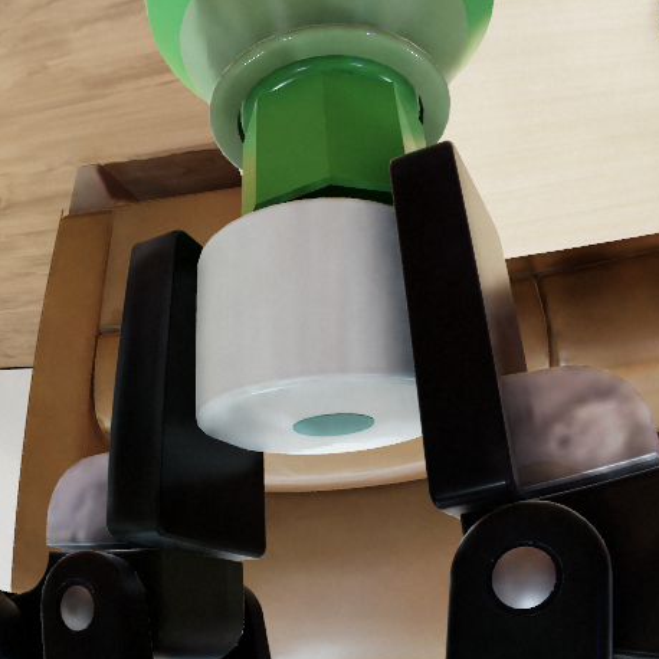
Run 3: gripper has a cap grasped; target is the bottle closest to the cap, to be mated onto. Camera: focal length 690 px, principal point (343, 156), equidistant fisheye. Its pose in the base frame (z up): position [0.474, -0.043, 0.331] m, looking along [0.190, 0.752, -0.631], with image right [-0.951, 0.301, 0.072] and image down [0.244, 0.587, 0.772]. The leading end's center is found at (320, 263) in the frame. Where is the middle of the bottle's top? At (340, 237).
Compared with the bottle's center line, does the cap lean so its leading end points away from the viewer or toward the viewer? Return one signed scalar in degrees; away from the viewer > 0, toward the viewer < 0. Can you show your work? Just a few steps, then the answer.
If it were straight, the cap would be seen about 60° from end-on
It's seen about 61° from end-on
Its rear end leans 61 - 60 = 1° away from the viewer, so its leading end points toward the viewer
Final answer: -1
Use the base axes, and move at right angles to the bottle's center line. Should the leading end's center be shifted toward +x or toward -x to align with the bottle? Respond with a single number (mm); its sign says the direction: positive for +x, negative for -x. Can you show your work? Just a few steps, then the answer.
Move to the right ≈ 2.7 mm, along [-0.96, 0.28, 0.00]
Move away from the viewer ≈ -2.1 mm, along [0.28, 0.96, 0.00]
x: 2.7 × -0.96 + -2.1 × 0.28 = -3.2 mm
Final answer: -3.2
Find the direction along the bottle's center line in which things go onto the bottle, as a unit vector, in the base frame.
[0.00, 0.00, -1.00]
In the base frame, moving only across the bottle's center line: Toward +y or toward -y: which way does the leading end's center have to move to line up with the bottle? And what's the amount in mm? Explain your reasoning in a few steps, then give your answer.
Move to the right ≈ 2.7 mm, along [-0.96, 0.28, 0.00]
Move away from the viewer ≈ -2.1 mm, along [0.28, 0.96, 0.00]
y: 2.7 × 0.28 + -2.1 × 0.96 = -1.3 mm
Final answer: 1.3 mm -y
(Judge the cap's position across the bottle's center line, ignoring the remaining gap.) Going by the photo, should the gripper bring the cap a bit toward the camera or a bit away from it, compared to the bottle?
A bit toward the camera, 2.1 mm.
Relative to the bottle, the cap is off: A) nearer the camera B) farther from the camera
B
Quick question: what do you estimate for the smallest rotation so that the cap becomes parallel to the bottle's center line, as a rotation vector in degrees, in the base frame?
[2, 0, 0]
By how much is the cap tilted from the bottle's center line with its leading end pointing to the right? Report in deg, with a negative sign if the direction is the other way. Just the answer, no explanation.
-1
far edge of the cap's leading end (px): (325, 313)
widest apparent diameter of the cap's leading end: 242 px
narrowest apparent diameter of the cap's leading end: 119 px
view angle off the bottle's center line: 57 degrees
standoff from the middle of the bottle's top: 2.2 mm
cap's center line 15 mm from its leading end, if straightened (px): (327, 377)
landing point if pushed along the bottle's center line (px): (319, 247)
